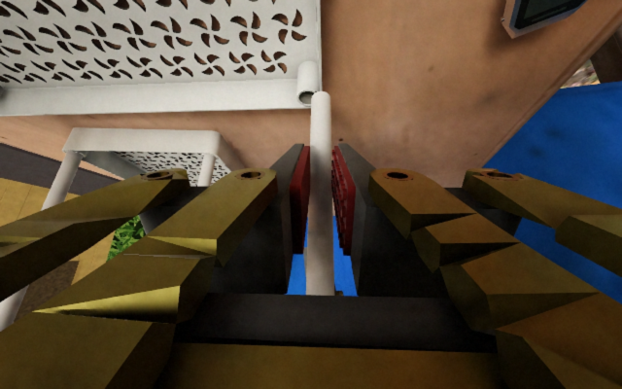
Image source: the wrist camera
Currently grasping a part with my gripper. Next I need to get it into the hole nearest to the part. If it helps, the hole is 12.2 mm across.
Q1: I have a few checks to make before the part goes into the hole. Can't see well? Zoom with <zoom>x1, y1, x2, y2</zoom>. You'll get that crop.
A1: <zoom>280, 40, 400, 160</zoom>
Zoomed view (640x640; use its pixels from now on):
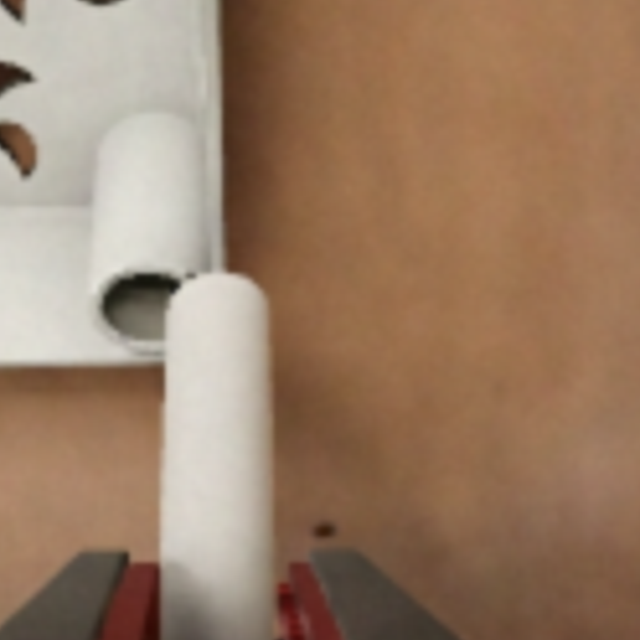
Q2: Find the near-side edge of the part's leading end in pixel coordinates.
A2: (220, 270)
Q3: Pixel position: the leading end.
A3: (218, 313)
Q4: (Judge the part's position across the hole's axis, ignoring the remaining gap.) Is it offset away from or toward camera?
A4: Toward
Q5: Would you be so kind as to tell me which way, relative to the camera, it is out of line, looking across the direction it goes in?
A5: Toward the camera
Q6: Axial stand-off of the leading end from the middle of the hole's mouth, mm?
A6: 8.5 mm
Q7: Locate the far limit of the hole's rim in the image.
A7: (151, 345)
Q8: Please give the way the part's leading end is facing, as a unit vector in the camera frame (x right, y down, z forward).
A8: [0.02, -0.92, 0.39]
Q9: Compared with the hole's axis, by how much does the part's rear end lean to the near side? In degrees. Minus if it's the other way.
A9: 5.5
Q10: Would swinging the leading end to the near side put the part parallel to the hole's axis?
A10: yes
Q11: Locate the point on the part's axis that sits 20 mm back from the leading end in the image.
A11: (217, 446)
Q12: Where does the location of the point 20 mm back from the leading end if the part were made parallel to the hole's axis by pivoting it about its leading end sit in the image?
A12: (216, 457)
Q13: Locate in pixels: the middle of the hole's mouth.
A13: (150, 311)
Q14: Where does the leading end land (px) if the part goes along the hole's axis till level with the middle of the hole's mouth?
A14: (218, 256)
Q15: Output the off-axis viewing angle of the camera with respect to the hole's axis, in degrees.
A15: 48.1
